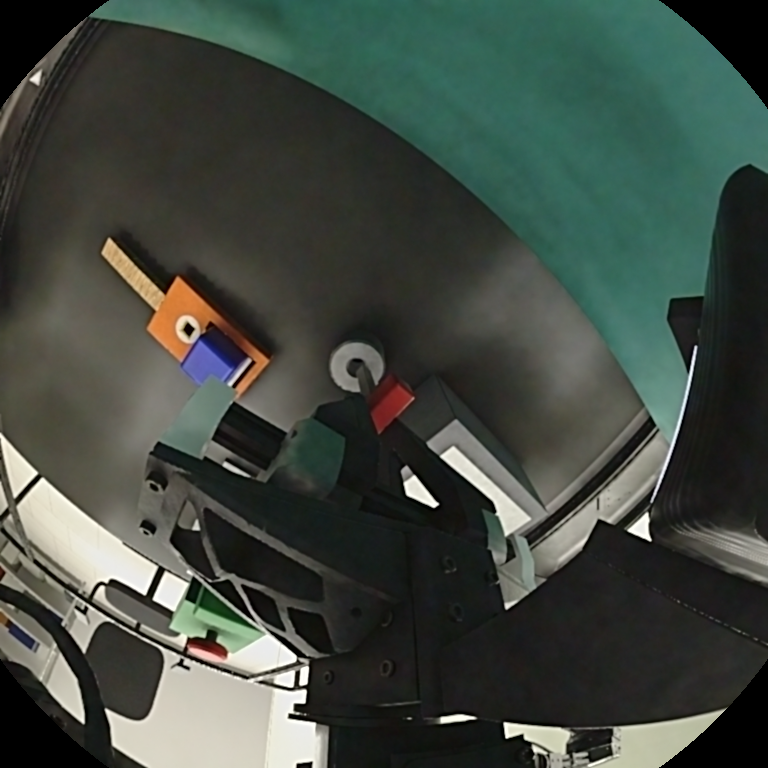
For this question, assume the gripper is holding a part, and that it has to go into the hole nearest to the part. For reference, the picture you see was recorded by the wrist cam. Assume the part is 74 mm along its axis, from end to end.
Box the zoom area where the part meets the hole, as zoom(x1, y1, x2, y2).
zoom(310, 310, 410, 410)
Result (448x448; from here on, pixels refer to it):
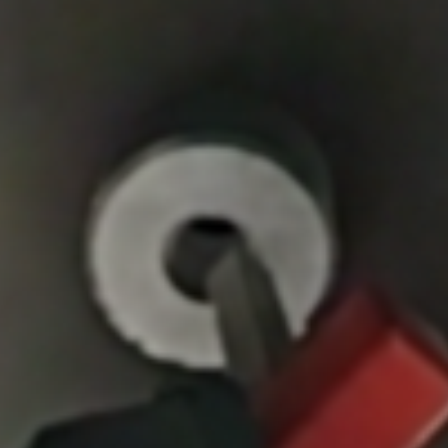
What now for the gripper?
Swing the part's tail end 6° left and 3° farther from the camera, pivoting on its leading end. Shift the part 4.6 mm left and 3.8 mm farther from the camera. Then slide it straight in.
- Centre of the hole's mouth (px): [211, 258]
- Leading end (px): [238, 274]
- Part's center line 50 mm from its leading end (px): [274, 408]
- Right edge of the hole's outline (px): [259, 260]
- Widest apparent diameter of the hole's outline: 95 px
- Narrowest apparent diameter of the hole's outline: 88 px
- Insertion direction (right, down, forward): [-0.05, -0.42, 0.91]
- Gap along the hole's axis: 15.7 mm
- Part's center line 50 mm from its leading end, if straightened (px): [233, 423]
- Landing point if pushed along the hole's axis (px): [239, 238]
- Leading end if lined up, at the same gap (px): [208, 294]
